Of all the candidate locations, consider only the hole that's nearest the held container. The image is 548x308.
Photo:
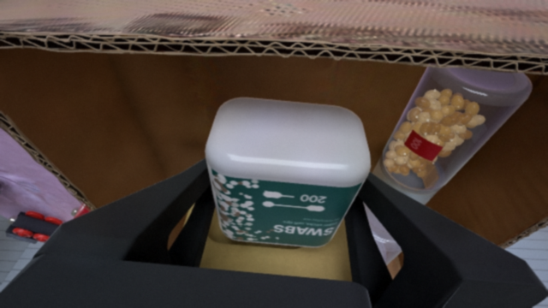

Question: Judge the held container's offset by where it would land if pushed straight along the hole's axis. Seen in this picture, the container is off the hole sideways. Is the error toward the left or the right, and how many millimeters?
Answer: Toward the right, 10.3 mm
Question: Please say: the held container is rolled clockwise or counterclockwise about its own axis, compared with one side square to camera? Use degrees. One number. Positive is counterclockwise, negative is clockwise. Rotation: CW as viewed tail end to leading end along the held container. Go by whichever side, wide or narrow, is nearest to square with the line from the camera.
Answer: 5
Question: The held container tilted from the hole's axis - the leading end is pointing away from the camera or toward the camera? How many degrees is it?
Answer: toward, 1°
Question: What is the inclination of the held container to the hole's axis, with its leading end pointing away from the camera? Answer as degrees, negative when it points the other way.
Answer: -1
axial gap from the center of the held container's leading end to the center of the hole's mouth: 11.0 mm
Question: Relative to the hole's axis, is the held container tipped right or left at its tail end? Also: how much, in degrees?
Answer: right, 3°
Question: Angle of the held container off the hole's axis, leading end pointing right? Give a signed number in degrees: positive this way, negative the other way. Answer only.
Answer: -3
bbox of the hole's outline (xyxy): [204, 182, 313, 249]
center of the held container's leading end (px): (277, 209)
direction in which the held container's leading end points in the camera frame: [-0.07, 0.66, 0.75]
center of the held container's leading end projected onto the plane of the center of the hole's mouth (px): (277, 218)
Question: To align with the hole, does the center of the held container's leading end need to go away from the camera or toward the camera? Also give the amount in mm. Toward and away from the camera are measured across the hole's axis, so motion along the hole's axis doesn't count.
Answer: away, 4.0 mm
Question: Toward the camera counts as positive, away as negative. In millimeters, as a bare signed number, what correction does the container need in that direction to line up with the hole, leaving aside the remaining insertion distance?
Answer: -4.0
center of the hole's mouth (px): (260, 212)
